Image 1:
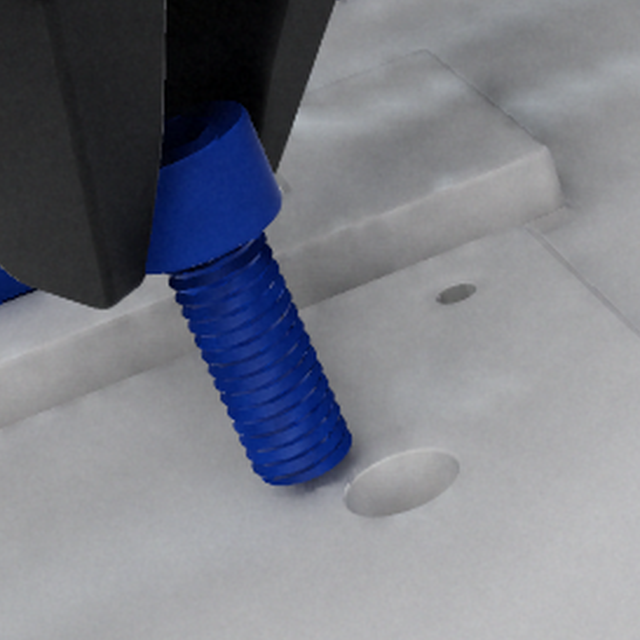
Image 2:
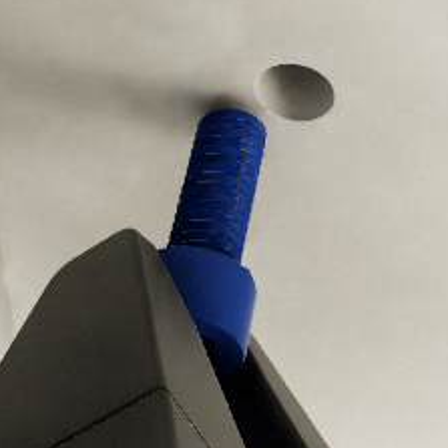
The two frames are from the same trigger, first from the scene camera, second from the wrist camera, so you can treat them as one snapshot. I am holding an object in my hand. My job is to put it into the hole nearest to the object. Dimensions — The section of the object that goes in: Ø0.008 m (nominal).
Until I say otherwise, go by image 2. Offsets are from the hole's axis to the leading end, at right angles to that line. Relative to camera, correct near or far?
Near

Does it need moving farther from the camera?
No.

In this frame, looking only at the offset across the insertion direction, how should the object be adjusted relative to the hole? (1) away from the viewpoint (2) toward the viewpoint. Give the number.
2

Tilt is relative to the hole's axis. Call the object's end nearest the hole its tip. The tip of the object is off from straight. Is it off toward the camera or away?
toward

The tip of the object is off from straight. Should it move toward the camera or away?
away

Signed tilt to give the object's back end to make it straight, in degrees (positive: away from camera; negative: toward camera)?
-3.0°

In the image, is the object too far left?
Yes
